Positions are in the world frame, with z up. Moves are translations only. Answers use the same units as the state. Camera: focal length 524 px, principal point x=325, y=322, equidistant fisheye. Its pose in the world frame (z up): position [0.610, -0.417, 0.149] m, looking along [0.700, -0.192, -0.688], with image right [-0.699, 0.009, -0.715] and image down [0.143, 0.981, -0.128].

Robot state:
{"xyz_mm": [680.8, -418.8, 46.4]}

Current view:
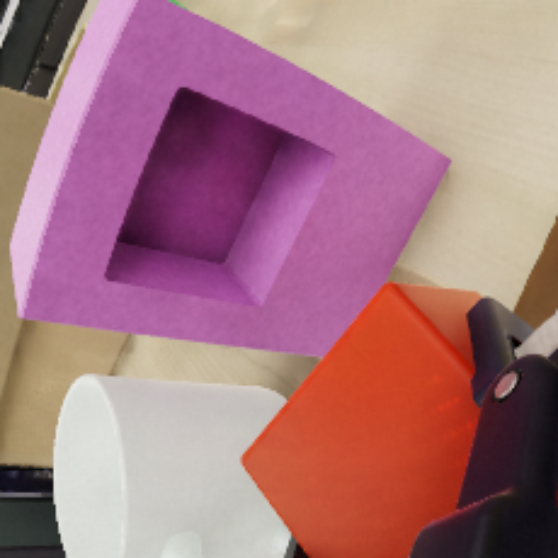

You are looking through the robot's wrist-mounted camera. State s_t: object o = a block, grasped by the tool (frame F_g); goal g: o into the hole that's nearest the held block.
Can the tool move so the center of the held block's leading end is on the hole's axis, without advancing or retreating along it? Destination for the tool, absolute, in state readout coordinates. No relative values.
[673.7, -427.1, 64.3]
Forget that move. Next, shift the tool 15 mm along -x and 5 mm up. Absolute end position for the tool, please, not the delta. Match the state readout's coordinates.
[665.8, -418.8, 51.4]
